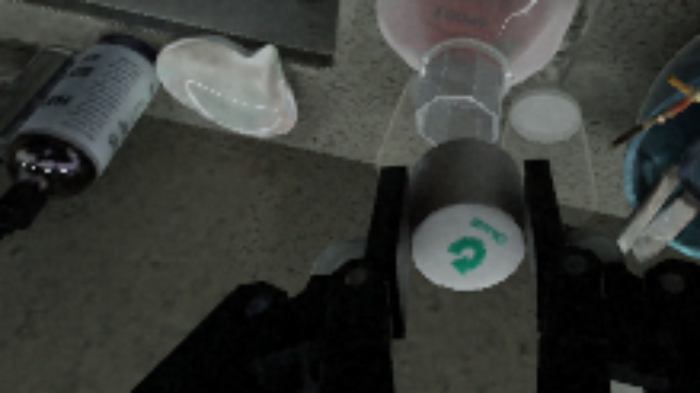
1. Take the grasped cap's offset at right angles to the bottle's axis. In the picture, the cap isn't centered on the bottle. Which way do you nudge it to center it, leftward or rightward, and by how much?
Leftward, 5.1 mm

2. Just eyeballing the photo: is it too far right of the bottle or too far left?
It's too far right.

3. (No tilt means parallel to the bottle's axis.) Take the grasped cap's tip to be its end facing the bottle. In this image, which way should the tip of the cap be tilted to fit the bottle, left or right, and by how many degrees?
Right, 6 degrees

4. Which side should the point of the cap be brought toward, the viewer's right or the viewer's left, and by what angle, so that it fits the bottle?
The viewer's right, 6°

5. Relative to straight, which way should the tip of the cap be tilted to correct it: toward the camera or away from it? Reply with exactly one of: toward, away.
toward

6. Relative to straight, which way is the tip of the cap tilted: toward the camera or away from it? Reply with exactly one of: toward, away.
away

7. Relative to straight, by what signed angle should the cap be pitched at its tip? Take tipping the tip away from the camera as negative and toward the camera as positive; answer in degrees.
+14°
